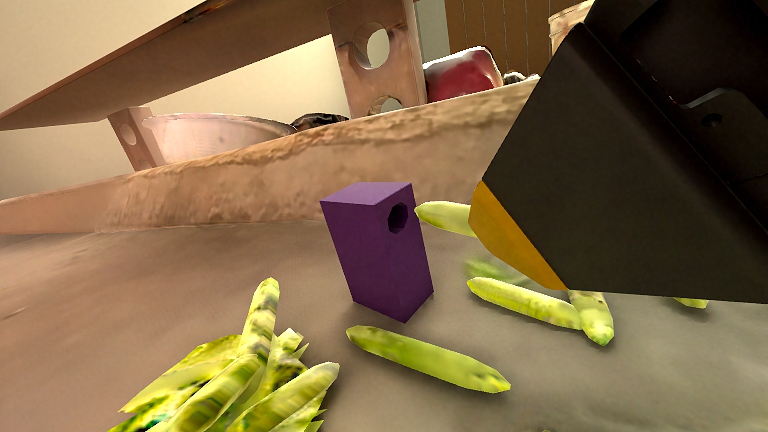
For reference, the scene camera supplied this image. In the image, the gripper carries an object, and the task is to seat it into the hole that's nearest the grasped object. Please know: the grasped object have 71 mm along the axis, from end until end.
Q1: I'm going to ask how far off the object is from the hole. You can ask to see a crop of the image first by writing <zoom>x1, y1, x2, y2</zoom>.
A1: <zoom>340, 150, 480, 290</zoom>
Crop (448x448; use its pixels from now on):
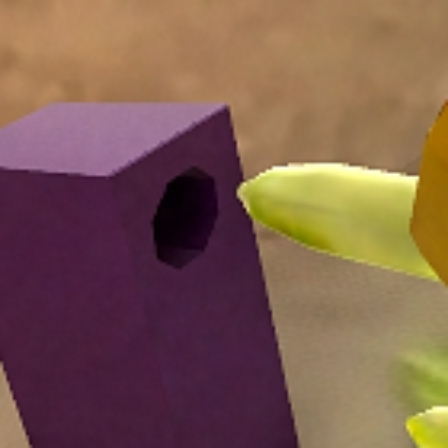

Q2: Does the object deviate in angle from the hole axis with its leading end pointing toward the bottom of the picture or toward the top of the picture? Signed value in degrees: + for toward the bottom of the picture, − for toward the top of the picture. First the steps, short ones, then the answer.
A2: Leading end at (240, 189)
20 mm back along its center line: (360, 214)
If it were straight, that would be at (357, 199)
The difference has a component of 14.2 px toward the bottom of the picture
At about 7.23 px/mm, that's 14.2 / 7.23 = 2.0 mm
Its back end leans asin(2.0 / 20) = 6° that way, so its leading end points toward the top of the picture
Answer: -6

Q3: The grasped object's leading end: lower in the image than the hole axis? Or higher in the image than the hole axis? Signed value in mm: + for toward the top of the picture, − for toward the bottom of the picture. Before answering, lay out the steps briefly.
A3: Leading end at (240, 189), hole at (186, 217)
Gap along the axis ≈ 11.1 mm
Pushed straight in, it lands at (185, 185)
Its miss has a component of 32.4 px toward the top of the picture
Scale that way ≈ 6.19 px/mm
Offset = 32.4 / 6.19 = 5.2 mm
Answer: +5.2

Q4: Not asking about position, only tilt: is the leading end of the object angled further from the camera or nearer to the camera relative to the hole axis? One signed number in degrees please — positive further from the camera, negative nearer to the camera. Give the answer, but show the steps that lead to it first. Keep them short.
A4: If it were straight, the object would be seen about 53° from end-on
It's seen about 57° from end-on
Its back end leans 57 - 53 = 4° further from the camera, so its leading end points nearer to the camera
Answer: -4

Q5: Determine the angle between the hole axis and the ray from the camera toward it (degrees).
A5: 50
